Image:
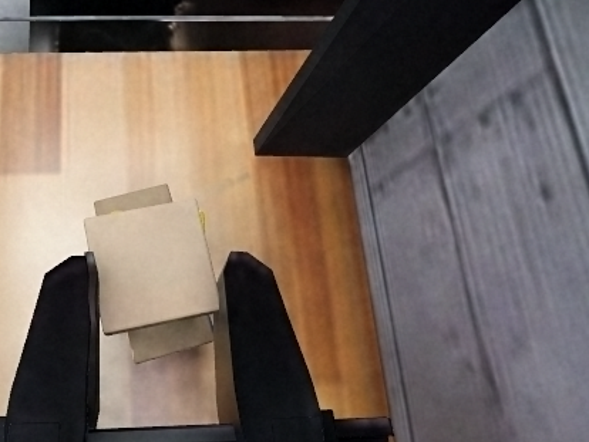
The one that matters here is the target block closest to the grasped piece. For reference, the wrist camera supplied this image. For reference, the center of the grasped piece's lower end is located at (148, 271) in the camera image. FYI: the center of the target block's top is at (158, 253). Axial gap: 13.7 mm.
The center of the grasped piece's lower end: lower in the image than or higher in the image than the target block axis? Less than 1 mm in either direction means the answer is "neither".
Lower
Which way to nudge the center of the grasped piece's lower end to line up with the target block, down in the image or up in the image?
Up
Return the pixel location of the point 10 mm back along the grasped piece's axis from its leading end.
(151, 265)
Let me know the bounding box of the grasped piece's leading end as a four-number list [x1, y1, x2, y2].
[85, 211, 213, 336]
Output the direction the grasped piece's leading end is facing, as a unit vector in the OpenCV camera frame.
[-0.07, 0.28, 0.96]
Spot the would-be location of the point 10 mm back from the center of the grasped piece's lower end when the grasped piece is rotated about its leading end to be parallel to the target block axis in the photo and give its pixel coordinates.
(150, 264)
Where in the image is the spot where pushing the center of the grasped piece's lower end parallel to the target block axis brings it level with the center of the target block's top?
(146, 280)
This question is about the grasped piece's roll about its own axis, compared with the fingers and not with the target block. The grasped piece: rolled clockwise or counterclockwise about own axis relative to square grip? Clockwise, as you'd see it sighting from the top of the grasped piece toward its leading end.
Counterclockwise
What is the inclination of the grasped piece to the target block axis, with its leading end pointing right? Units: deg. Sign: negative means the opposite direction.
0
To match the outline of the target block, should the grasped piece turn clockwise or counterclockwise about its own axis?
Clockwise
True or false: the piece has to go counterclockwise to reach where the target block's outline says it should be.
False.
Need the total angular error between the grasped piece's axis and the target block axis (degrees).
2°
